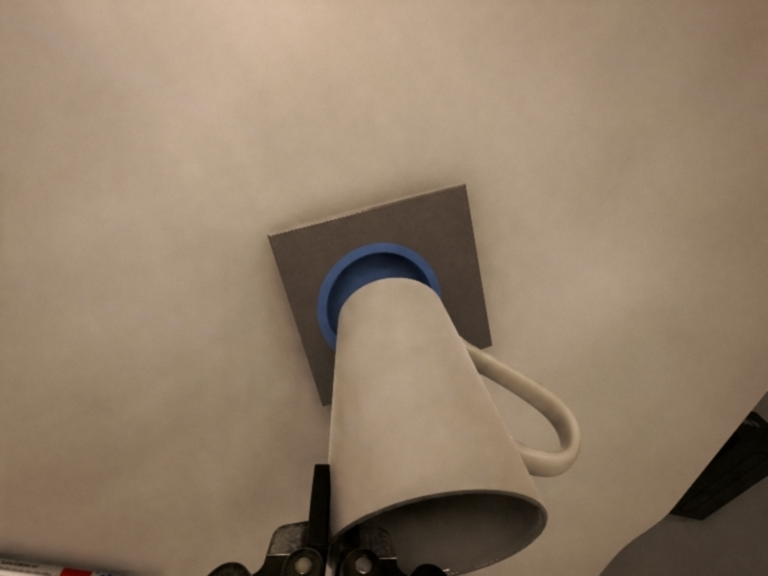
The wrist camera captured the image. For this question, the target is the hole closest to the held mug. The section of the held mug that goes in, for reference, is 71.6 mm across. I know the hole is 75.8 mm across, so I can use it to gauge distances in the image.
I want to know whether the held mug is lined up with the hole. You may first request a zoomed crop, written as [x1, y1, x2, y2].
[190, 156, 610, 576]
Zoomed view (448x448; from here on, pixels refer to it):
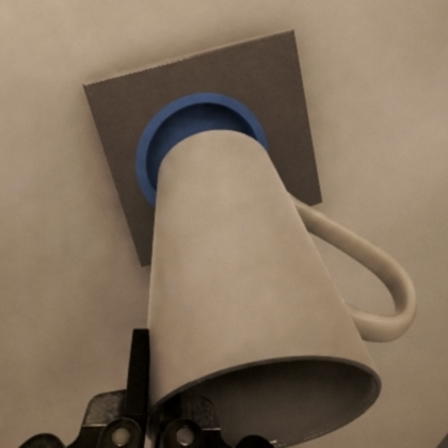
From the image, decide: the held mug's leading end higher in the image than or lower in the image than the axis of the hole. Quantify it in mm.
6 mm lower
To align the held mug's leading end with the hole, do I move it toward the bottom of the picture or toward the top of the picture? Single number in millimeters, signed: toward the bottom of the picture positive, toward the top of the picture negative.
-6
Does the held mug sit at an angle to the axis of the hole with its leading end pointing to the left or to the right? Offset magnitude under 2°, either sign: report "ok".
Right
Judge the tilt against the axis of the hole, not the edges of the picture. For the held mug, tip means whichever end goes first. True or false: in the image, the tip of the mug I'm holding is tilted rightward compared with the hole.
True
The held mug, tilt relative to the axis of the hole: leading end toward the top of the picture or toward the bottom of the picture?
Up
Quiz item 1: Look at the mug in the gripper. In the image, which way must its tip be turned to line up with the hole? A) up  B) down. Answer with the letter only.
B
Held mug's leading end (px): (214, 175)
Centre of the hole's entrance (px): (204, 161)
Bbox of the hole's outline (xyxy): [145, 102, 259, 215]
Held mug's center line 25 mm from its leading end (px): (220, 205)
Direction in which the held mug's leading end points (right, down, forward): [-0.12, -0.59, 0.80]
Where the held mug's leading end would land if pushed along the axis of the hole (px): (208, 169)
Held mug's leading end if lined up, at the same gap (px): (210, 167)
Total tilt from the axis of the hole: 25°
